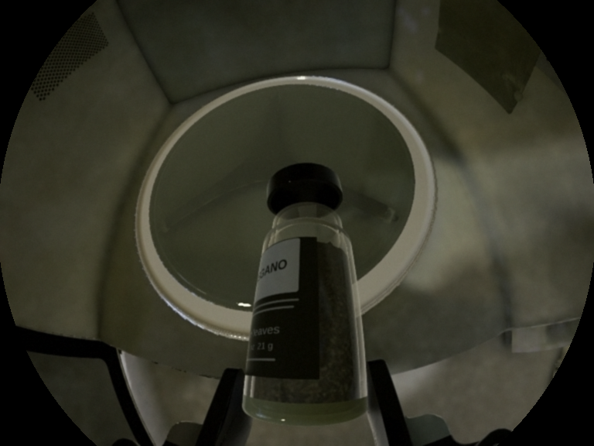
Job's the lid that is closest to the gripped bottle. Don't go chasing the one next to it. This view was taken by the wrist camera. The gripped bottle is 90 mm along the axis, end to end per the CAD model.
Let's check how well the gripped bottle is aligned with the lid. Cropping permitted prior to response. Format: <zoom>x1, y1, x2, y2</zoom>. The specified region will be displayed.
<zoom>190, 106, 530, 446</zoom>
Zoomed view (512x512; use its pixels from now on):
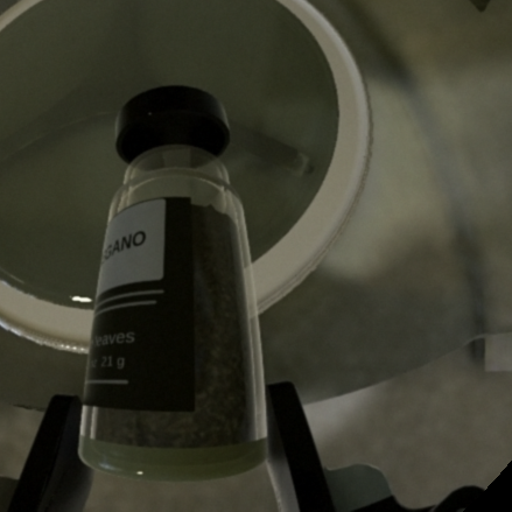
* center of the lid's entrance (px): (173, 146)
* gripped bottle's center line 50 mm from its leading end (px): (175, 321)
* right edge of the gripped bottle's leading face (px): (228, 181)
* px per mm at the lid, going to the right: 2.6
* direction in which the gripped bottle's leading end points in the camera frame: [0.03, -0.72, 0.69]
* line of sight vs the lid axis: 57.4 degrees
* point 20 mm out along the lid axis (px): (178, 193)
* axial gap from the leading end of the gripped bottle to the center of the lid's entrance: 16 mm
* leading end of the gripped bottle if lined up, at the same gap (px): (177, 184)
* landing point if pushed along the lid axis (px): (172, 145)
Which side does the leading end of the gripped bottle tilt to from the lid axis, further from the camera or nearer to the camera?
further
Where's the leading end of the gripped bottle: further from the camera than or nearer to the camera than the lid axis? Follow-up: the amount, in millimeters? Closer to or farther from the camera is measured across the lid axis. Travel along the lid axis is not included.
0 mm
